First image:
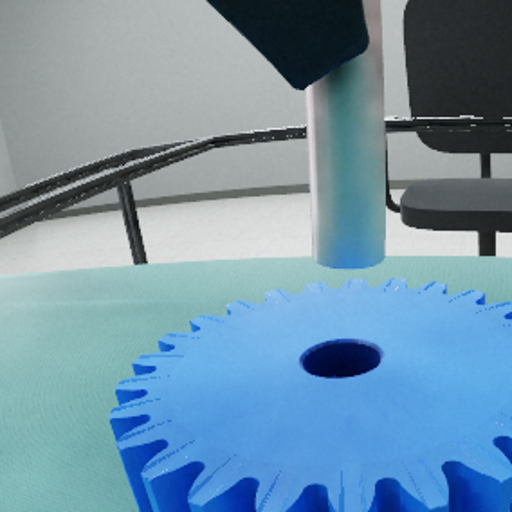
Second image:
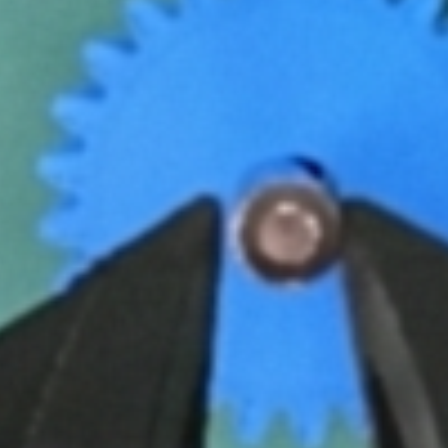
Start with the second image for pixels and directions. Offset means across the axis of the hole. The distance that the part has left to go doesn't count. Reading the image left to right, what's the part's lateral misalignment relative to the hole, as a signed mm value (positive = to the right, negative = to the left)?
-3.2 mm
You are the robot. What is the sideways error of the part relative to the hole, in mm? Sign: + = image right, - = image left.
-3.2 mm
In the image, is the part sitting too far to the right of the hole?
No
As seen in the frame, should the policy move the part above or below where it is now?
Below
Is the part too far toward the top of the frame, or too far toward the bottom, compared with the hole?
Too far toward the top
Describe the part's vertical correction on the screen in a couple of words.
Move it down
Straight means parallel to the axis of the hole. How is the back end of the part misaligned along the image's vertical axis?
Tilted up
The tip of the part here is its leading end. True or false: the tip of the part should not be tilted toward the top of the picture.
False
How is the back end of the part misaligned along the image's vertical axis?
Tilted up
